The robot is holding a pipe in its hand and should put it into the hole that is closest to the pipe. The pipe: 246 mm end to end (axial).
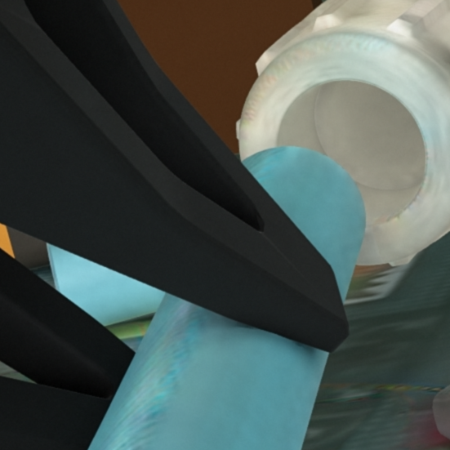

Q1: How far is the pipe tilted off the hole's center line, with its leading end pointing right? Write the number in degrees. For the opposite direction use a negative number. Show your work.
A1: Leading end at (290, 216)
50 mm back along its center line: (235, 356)
If it were straight, that would be at (148, 346)
The difference has a component of 83.9 px right
At about 7.97 px/mm, that's 83.9 / 7.97 = 10.5 mm
Its rear end leans asin(10.5 / 50) = 12° that way, so its leading end points left
So: -12
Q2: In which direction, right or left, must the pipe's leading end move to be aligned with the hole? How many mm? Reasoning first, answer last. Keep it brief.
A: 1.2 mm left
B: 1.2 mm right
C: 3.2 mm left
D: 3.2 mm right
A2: Leading end at (290, 216), hole at (349, 154)
Gap along the axis ≈ 16.5 mm
Pushed straight in, it lands at (328, 181)
Its miss has a component of 21.2 px left
Scale that way ≈ 6.64 px/mm
Offset = 21.2 / 6.64 = 3.2 mm
So: D
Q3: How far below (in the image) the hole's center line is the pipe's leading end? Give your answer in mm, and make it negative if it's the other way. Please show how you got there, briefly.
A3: Leading end at (290, 216), hole at (349, 154)
Gap along the axis ≈ 16.5 mm
Pushed straight in, it lands at (328, 181)
Its miss has a component of 29.0 px down in the image
Scale that way ≈ 6.62 px/mm
Offset = 29.0 / 6.62 = 4.4 mm
So: +4.4
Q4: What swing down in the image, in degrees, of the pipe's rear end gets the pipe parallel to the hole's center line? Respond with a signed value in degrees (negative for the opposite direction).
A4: 0
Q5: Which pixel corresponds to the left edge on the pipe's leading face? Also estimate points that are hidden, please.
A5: (215, 213)
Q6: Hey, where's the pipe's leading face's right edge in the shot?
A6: (366, 219)
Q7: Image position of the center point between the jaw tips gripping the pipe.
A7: (268, 383)
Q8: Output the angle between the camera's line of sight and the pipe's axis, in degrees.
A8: 21 degrees
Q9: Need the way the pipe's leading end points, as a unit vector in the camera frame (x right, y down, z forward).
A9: [0.13, -0.34, 0.93]
